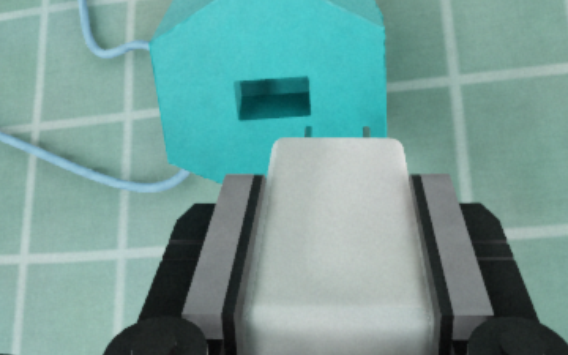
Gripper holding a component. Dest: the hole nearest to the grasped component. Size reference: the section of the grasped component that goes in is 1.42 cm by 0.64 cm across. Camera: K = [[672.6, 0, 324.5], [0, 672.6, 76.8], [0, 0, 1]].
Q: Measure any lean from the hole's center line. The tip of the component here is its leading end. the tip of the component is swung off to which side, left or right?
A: right
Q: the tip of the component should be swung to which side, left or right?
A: left
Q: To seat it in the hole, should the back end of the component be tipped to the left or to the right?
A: right
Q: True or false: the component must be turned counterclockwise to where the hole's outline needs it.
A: True
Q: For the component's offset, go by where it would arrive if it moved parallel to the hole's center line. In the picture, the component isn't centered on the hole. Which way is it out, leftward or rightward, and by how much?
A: Rightward, 14.8 mm
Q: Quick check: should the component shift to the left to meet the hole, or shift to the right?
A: It should shift to the left.
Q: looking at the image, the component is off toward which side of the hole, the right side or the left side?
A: the right side
